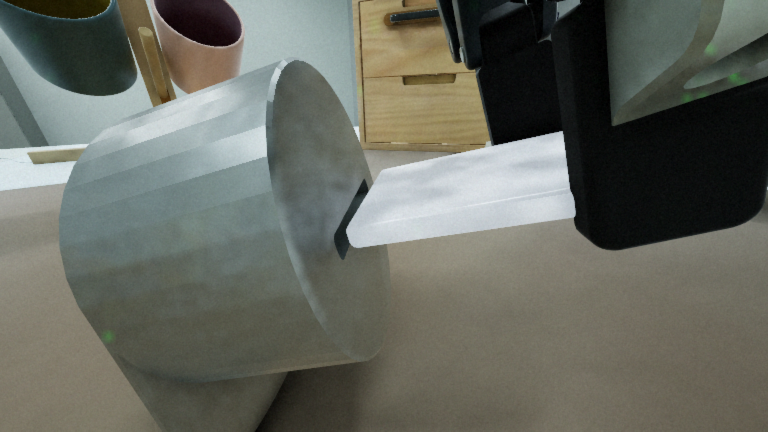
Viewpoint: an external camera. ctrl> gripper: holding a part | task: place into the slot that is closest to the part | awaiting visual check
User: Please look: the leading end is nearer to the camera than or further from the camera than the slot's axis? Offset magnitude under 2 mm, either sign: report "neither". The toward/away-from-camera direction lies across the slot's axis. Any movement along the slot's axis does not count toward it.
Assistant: neither

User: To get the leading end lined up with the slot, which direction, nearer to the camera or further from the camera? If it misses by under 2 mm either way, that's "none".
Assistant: none

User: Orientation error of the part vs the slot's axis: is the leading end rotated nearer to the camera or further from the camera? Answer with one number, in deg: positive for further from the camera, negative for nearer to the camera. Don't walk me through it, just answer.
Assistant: 4

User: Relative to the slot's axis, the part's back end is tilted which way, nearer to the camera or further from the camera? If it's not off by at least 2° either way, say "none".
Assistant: Nearer

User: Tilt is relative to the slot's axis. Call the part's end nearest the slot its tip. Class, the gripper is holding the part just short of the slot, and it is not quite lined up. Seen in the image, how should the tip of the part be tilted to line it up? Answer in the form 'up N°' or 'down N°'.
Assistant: down 3°

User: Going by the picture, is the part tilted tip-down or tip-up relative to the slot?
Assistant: tip-up
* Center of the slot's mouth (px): [356, 208]
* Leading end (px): [369, 199]
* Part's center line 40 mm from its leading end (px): [504, 173]
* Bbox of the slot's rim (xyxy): [332, 177, 369, 263]
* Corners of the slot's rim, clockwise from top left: [364, 177], [369, 192], [342, 263], [332, 238]
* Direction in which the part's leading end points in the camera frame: [-0.96, 0.16, 0.23]
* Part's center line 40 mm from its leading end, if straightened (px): [499, 166]
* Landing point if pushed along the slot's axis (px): [354, 202]
